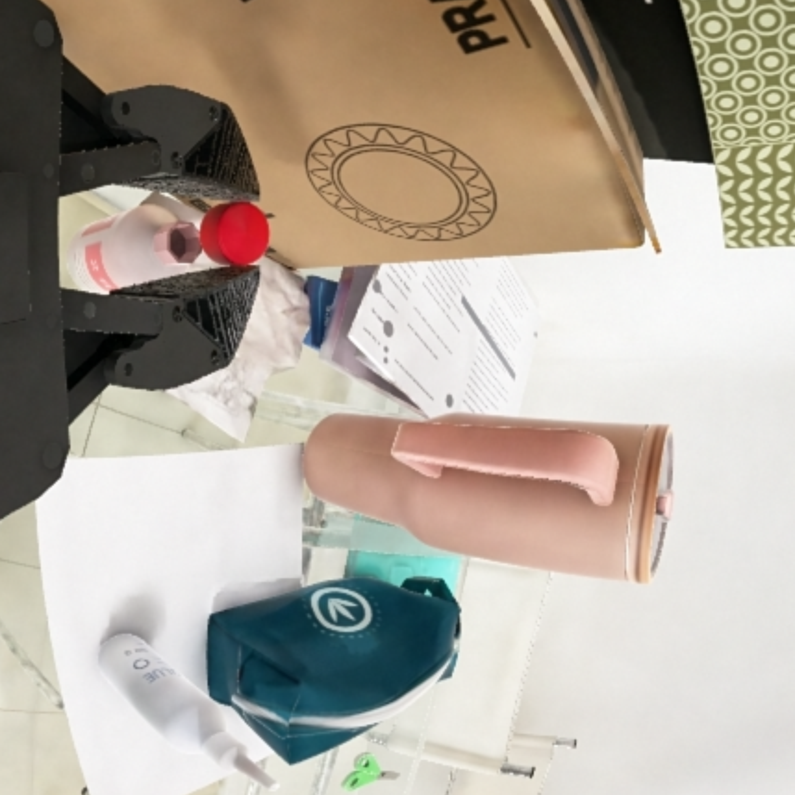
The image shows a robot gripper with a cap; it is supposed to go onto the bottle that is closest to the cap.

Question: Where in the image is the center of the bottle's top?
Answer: [185, 241]

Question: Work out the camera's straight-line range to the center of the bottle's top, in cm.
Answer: 22.7 cm

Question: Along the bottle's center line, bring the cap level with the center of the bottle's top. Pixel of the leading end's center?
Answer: [190, 240]

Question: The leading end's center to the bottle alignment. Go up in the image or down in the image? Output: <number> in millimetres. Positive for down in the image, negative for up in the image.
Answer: 0.1

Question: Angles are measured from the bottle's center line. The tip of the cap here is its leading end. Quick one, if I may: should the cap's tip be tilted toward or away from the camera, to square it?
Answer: Toward

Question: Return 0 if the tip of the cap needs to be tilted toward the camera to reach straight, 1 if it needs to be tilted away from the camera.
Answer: 0

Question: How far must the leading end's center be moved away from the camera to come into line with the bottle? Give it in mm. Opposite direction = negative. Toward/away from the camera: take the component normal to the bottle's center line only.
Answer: -2.5

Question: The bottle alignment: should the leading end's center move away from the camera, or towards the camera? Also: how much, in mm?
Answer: 2.5 mm towards

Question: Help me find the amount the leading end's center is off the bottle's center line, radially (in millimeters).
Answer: 2.5
